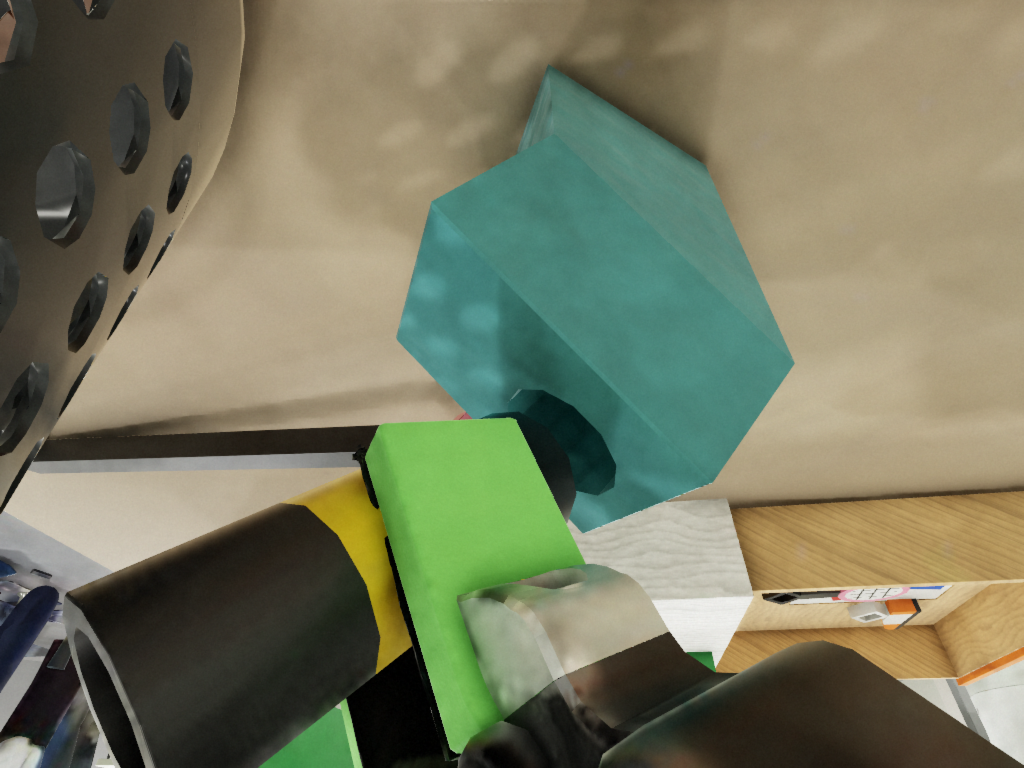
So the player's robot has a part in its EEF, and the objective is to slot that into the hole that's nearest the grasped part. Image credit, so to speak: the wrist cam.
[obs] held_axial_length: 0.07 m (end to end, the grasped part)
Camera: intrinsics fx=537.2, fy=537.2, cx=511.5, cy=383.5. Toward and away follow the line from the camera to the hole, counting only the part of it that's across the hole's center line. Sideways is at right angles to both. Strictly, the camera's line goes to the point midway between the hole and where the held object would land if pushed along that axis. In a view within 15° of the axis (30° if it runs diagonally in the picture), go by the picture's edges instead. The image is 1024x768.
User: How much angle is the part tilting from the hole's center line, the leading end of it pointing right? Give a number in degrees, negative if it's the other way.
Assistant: 10
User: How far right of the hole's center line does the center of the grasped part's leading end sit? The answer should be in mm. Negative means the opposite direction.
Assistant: -1.3
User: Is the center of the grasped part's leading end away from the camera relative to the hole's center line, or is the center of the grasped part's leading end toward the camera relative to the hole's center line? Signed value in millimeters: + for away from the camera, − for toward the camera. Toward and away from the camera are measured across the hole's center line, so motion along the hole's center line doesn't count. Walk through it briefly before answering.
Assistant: Leading end at (519, 474), hole at (558, 443)
Gap along the axis ≈ 8.7 mm
Pushed straight in, it lands at (546, 446)
Its miss has a component of 11.0 px away from the camera
Scale that way ≈ 2.36 px/mm
Offset = 11.0 / 2.36 = 4.7 mm
So: 4.7
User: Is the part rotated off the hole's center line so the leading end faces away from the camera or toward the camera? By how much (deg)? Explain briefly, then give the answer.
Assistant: If it were straight, the part would be seen about 66° from end-on
It's seen about 44° from end-on
Its rear end leans 66 - 44 = 22° toward the camera, so its leading end points away from the camera
So: 22 degrees away
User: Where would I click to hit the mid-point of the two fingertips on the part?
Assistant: (406, 503)
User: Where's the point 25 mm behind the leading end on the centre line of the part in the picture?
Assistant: (429, 527)
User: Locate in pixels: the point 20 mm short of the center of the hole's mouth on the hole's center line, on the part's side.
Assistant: (493, 511)
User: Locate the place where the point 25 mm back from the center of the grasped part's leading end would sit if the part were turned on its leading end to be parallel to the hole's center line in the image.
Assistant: (430, 566)
